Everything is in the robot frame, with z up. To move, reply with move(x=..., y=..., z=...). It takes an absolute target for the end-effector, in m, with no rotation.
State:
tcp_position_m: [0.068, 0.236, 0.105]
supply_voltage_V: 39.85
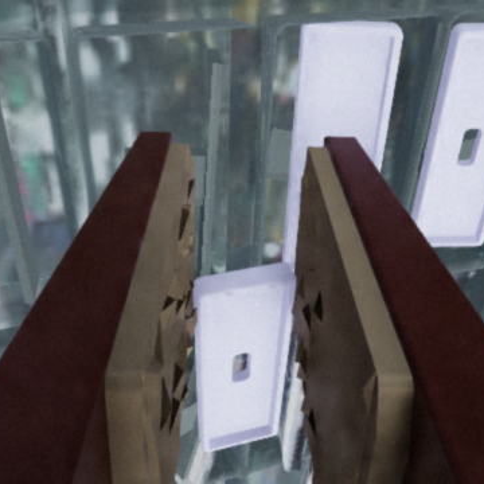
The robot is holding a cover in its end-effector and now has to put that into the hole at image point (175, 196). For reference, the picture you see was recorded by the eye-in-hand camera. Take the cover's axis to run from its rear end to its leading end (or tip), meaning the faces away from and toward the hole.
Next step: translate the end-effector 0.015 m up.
move(x=0.068, y=0.236, z=0.120)

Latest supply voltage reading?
39.85 V

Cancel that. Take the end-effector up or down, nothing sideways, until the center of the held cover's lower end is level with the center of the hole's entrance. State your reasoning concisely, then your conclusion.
Now at [0.068, 0.236, 0.105]
Move by [0.000, 0.000, -0.010]
x: 0.068 + 0.000 = 0.068
y: 0.236 + 0.000 = 0.236
z: 0.105 - 0.010 = 0.095
Answer: move(x=0.068, y=0.236, z=0.095)
